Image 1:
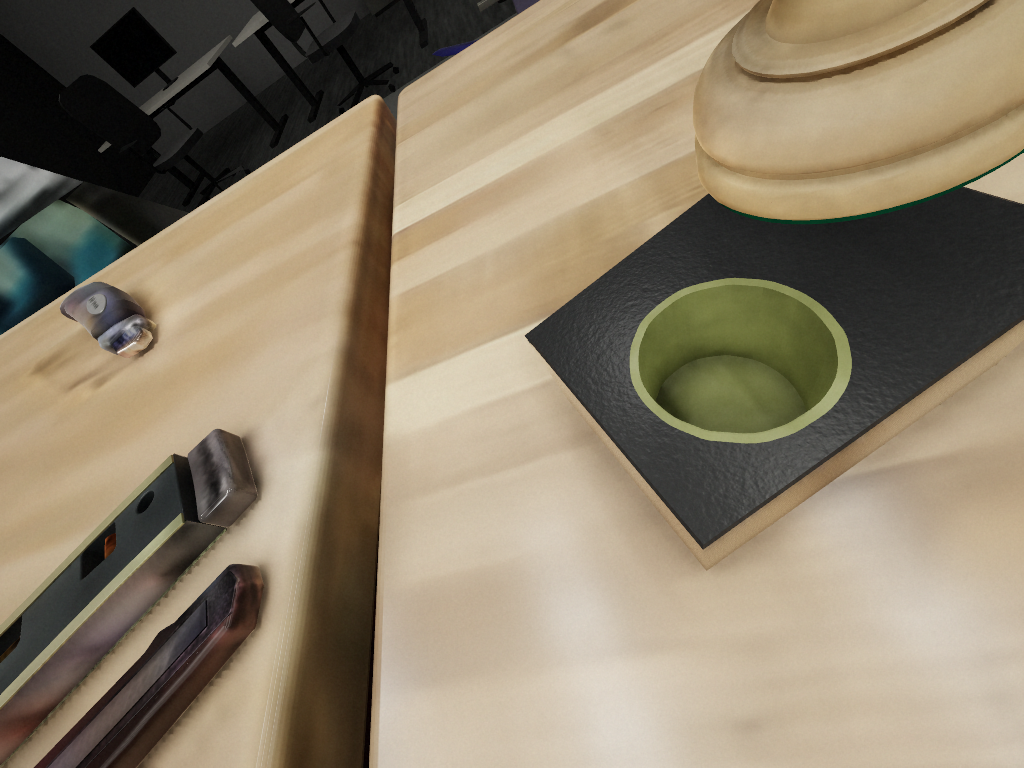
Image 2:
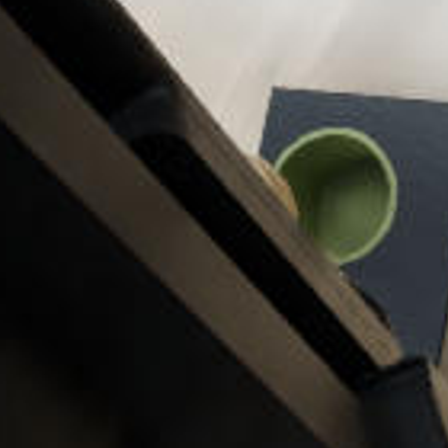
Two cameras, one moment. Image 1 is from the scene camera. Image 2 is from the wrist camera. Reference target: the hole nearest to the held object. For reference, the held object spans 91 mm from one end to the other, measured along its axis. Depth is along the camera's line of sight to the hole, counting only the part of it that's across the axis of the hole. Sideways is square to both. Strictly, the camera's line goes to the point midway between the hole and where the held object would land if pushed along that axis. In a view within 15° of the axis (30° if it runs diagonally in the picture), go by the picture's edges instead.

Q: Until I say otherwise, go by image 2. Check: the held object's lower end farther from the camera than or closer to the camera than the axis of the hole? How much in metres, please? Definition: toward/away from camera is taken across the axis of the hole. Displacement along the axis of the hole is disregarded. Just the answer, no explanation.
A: farther, 0.0016 m
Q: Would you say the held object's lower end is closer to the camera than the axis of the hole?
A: no
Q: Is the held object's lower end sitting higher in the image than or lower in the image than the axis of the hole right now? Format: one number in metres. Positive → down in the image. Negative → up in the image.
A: 0.0124
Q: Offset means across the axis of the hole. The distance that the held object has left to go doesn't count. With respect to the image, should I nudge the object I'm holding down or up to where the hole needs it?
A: up
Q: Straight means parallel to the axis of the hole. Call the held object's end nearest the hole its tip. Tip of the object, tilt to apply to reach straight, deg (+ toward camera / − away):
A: 5°
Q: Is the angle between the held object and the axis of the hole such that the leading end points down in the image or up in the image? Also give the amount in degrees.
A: down, 6°
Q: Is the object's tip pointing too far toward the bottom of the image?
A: Yes
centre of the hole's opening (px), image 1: [727, 352]
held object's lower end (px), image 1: [850, 120]
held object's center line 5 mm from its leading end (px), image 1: [855, 73]
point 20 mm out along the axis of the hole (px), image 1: [731, 280]
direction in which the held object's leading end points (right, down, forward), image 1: [0.52, 0.46, 0.72]
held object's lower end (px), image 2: [234, 221]
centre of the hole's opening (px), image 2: [328, 196]
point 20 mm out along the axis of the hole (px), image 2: [291, 183]
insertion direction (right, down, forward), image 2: [0.58, 0.19, 0.79]
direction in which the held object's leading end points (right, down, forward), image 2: [0.48, 0.27, 0.83]
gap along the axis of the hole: 0.0366 m
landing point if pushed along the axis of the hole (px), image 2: [308, 241]
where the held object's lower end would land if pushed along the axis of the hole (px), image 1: [795, 320]
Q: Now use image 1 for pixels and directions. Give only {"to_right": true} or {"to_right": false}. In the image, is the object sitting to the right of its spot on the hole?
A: {"to_right": true}
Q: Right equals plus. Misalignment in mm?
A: 9.7 mm
